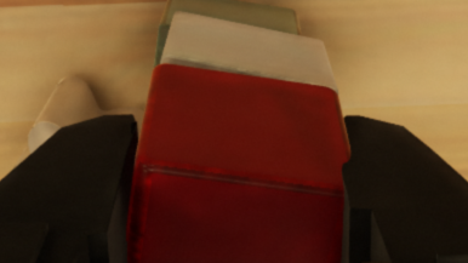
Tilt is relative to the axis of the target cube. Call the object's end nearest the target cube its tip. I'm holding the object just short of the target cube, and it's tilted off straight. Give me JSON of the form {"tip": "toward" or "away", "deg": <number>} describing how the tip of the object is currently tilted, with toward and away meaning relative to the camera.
{"tip": "toward", "deg": 8}

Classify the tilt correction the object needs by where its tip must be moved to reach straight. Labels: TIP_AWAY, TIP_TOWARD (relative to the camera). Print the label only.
TIP_AWAY

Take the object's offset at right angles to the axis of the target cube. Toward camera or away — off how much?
1.9 mm toward the camera.

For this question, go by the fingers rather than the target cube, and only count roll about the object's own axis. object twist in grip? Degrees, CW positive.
+10°

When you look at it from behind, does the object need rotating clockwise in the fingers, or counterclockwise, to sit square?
counterclockwise

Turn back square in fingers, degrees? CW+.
-10°

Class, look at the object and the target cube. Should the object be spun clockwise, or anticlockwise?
clockwise
